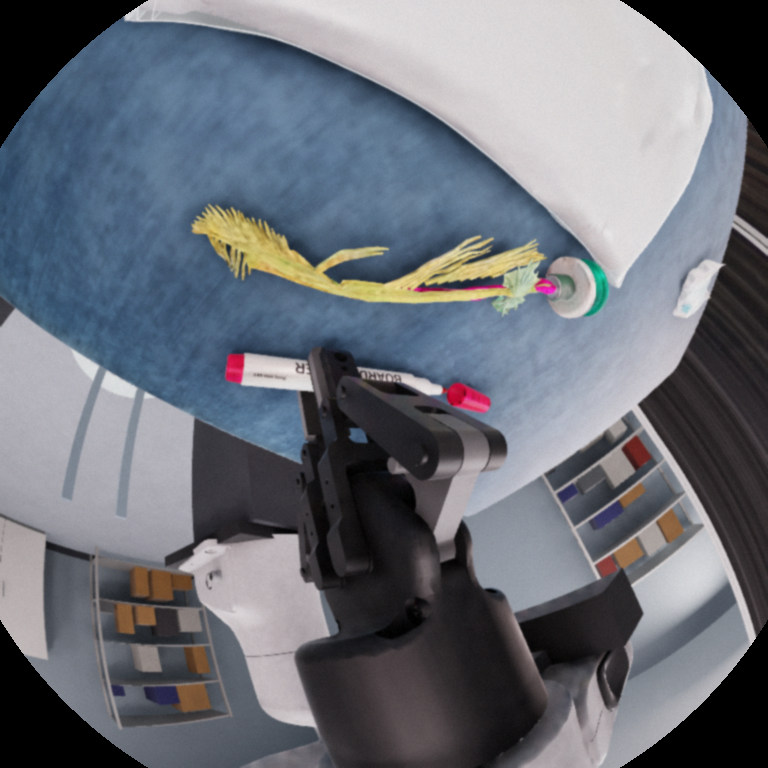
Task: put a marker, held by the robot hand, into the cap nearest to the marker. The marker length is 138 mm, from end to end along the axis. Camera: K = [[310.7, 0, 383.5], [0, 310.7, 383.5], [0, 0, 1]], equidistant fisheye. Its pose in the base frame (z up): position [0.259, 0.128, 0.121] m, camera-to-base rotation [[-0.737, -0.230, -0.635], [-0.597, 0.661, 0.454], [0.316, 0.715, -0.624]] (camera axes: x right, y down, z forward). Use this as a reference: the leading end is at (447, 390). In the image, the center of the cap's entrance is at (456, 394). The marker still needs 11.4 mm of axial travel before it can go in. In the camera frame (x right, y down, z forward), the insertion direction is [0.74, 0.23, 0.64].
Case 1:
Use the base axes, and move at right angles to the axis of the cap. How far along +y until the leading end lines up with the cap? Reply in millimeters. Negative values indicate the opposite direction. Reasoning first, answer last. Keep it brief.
Move toward the bottom of the picture ≈ 0.3 mm, along [0.00, 0.84, 0.54]
Move to the far side ≈ 0.5 mm, along [0.00, 0.54, -0.84]
y: 0.3 × 0.84 + 0.5 × 0.54 = 0.5 mm
So: 0.5
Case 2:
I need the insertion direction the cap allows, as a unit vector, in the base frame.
[-1.00, 0.00, 0.00]
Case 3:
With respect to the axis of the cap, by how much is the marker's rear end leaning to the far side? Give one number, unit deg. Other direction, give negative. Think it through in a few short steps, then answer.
If it were straight, the marker would be seen about 39° from end-on
It's seen about 47° from end-on
Its rear end leans 47 - 39 = 8° to the far side, so its leading end points to the near side
So: 8
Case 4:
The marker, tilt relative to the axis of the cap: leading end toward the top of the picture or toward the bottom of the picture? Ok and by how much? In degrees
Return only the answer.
up, 10°
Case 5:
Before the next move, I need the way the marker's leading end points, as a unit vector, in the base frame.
[-0.98, -0.22, 0.01]
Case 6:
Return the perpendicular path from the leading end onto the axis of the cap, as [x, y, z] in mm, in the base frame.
[0.0, 0.5, -0.3]
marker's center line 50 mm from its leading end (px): (383, 383)
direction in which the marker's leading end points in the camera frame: [0.85, 0.09, 0.51]
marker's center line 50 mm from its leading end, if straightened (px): (394, 371)
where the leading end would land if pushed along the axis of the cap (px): (456, 394)
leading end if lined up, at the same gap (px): (446, 390)
